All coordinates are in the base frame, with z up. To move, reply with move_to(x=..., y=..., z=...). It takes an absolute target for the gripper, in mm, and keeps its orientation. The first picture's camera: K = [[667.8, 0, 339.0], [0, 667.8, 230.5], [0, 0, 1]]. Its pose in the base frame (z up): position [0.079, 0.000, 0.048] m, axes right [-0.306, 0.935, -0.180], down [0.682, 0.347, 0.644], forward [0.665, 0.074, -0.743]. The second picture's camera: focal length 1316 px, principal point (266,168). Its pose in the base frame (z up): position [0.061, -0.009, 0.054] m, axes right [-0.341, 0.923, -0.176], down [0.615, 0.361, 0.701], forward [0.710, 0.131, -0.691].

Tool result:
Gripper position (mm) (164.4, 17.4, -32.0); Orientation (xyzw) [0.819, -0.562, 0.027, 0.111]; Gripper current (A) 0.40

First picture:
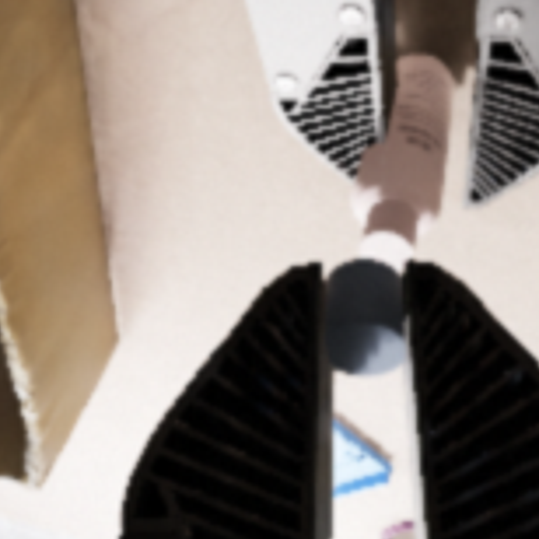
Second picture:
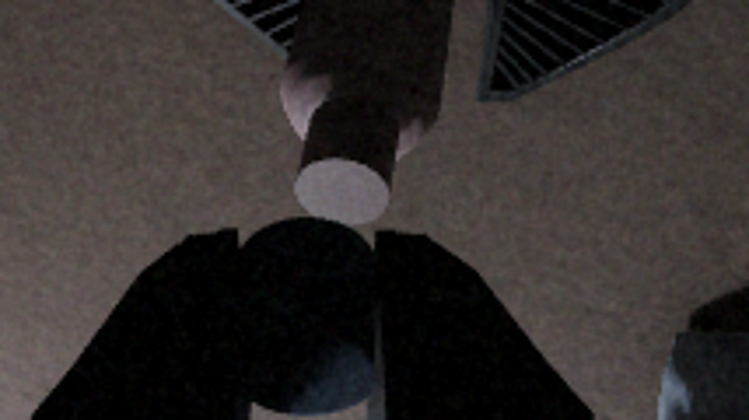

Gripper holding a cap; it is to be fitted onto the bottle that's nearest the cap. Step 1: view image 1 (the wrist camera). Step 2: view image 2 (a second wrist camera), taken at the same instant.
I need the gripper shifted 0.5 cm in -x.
move_to(x=159.4, y=17.4, z=-32.0)
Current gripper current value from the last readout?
0.40 A
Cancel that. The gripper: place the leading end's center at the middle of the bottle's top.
move_to(x=171.2, y=21.8, z=-50.2)
